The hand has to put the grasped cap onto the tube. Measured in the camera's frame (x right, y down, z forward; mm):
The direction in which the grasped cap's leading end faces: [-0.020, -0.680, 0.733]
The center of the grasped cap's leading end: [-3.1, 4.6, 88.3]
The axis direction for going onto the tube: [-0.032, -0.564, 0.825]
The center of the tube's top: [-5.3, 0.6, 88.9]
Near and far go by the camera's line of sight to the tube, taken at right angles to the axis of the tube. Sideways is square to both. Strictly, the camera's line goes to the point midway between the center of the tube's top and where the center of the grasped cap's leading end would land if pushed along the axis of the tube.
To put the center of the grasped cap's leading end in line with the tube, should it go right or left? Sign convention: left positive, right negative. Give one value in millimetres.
2.3
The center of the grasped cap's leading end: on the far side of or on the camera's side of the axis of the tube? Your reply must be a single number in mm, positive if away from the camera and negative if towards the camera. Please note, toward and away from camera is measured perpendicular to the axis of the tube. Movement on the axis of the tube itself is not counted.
2.9
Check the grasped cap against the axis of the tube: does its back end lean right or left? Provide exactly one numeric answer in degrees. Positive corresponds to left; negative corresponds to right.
0
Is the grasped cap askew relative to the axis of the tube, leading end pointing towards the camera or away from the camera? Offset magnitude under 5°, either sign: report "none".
Towards
